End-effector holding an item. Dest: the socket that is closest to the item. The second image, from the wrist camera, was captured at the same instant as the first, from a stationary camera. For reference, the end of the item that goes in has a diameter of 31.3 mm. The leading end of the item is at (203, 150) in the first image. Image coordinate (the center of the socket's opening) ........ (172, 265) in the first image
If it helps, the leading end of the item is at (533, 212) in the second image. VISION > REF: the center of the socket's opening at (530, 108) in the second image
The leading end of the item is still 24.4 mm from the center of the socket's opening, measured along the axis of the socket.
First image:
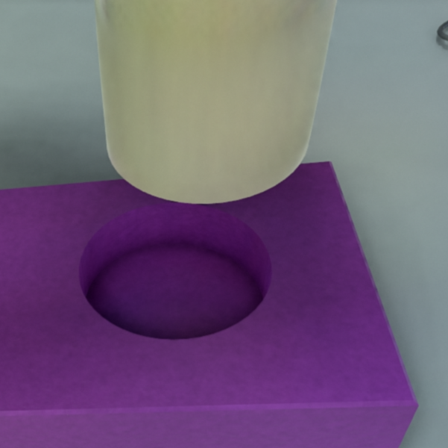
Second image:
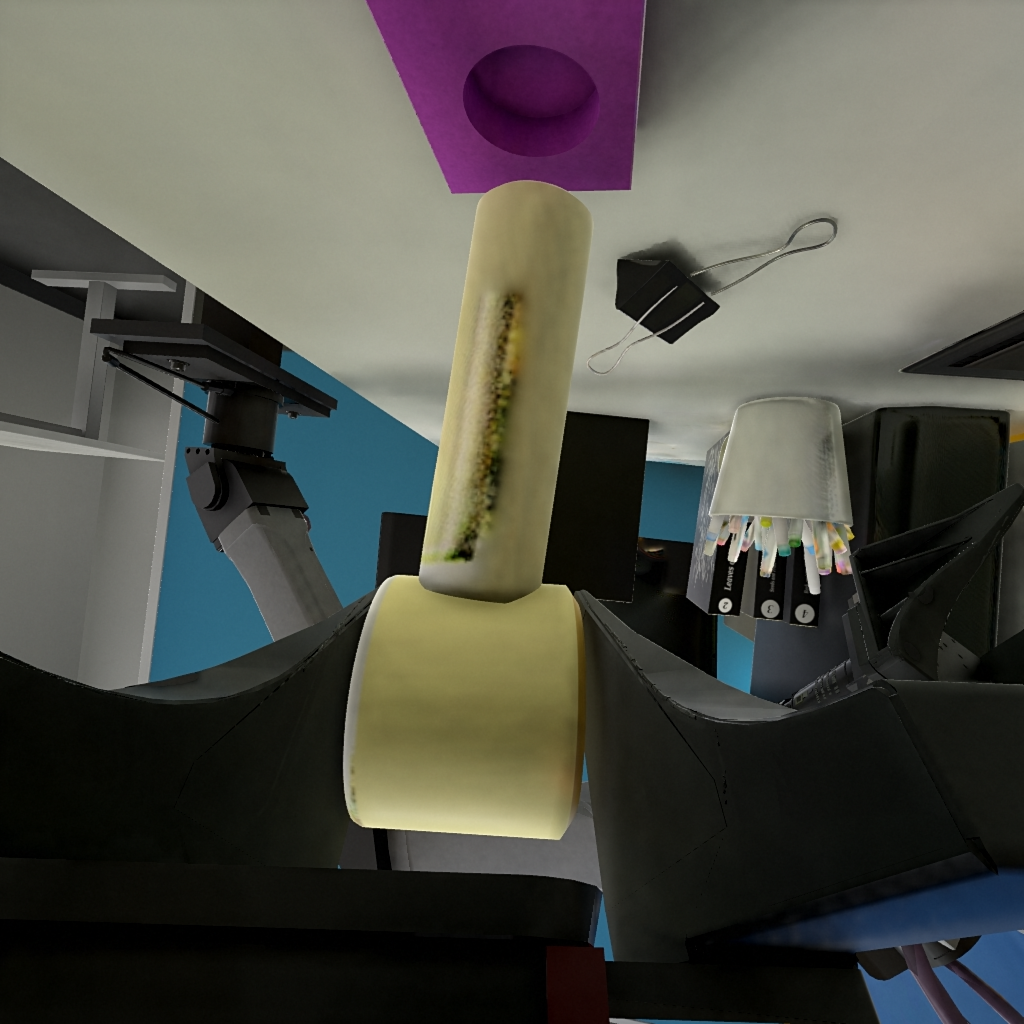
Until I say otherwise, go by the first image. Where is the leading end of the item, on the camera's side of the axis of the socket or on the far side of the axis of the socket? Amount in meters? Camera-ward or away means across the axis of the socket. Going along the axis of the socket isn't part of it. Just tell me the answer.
0.0029 m to the far side
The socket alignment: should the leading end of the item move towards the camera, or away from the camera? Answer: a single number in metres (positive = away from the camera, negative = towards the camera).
-0.0029
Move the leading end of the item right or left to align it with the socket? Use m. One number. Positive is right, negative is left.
-0.0047
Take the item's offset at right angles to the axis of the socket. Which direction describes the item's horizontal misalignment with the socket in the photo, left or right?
Right
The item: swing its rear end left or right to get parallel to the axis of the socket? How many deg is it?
0°
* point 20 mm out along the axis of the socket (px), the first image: (173, 183)
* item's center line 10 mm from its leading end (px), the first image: (206, 98)
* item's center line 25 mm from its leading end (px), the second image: (523, 306)
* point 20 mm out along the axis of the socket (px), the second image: (523, 184)
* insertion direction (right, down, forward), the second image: [0.10, -0.99, 0.03]
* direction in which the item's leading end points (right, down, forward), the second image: [0.10, -0.99, 0.03]
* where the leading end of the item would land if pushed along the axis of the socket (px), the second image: (542, 122)
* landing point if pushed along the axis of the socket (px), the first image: (198, 254)
